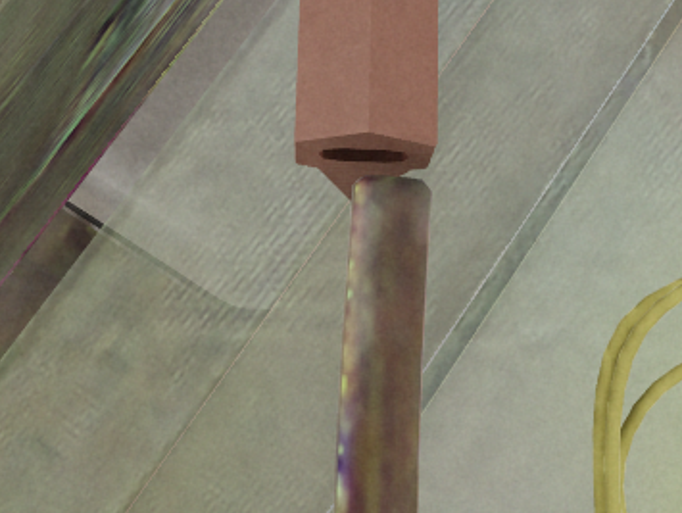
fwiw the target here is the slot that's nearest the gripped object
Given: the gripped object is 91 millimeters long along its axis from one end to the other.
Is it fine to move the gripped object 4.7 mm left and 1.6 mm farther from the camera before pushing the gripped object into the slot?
No. Tilt the gripped object's rear end 3 degrees closer to the camera, pivoting on its leading end. Then make that move, and guide it straight in.

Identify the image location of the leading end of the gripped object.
(391, 178)

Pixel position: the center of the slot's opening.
(363, 155)

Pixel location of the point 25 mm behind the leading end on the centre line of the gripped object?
(386, 331)

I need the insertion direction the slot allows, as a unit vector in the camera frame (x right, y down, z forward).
[0.03, -0.97, 0.24]

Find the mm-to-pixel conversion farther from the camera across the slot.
1.7

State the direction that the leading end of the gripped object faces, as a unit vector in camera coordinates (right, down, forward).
[0.04, -0.98, 0.20]

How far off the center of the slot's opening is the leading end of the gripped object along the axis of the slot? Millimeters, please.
4.3 mm

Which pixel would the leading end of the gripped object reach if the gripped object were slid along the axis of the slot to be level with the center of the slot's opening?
(391, 153)

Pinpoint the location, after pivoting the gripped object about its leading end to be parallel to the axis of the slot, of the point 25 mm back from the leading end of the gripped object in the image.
(389, 330)
